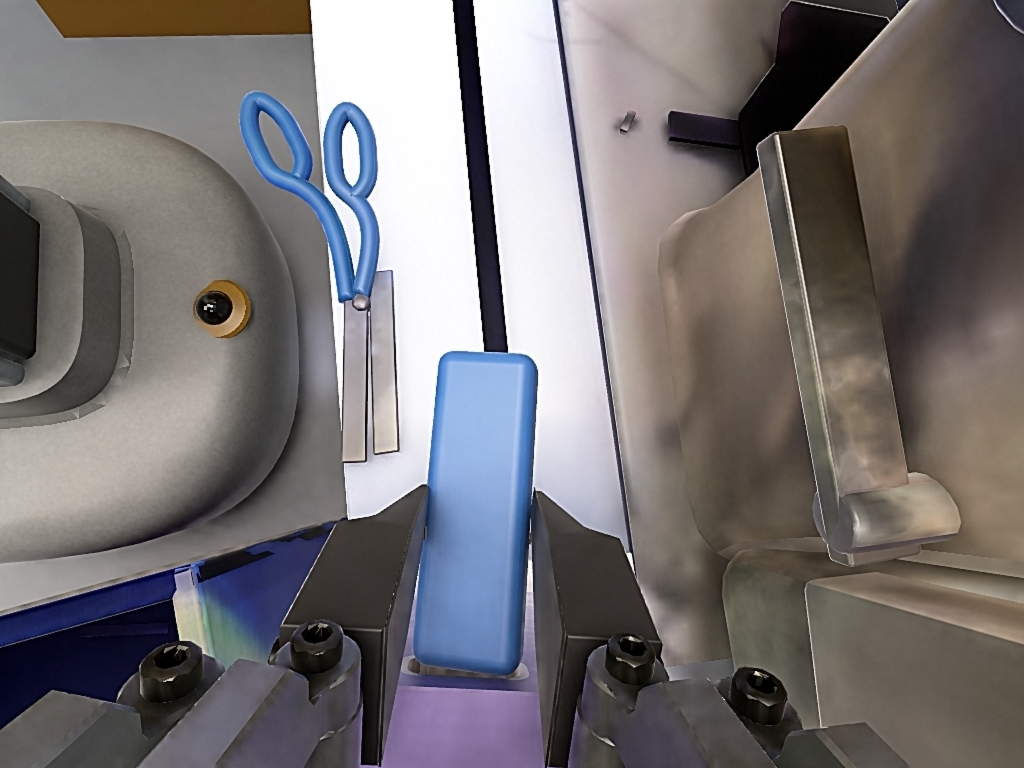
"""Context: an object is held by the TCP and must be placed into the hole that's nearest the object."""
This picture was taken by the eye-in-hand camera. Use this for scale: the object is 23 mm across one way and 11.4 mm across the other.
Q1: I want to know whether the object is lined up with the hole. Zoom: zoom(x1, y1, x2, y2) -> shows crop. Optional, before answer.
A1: zoom(280, 210, 780, 710)
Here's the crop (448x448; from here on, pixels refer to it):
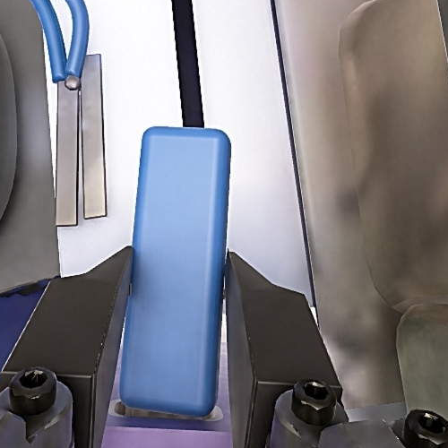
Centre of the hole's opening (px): (165, 409)
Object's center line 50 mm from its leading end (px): (183, 197)
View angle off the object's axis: 74.7°
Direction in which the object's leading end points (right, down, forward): [-0.07, 0.98, -0.20]
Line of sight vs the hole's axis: 73.6°

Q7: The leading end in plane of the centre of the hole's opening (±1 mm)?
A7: Yes
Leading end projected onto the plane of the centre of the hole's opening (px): (167, 412)
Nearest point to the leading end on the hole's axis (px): (165, 408)

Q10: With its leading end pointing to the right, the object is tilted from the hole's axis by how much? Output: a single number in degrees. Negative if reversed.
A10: 0.5

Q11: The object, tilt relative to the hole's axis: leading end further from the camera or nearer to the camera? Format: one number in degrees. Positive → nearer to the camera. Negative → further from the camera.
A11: 1.3

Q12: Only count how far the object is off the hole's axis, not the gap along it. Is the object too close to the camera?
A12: Yes.

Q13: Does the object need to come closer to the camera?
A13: No.

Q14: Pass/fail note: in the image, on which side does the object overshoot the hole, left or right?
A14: Right

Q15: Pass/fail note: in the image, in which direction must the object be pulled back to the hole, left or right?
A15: Left

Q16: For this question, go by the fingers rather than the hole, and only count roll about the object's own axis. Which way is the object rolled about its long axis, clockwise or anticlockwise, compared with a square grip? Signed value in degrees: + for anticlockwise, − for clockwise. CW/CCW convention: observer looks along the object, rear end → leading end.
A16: -13.0

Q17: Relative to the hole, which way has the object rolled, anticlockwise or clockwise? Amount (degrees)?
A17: Clockwise, 14.0°

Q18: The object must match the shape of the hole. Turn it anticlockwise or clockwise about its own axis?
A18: Anticlockwise
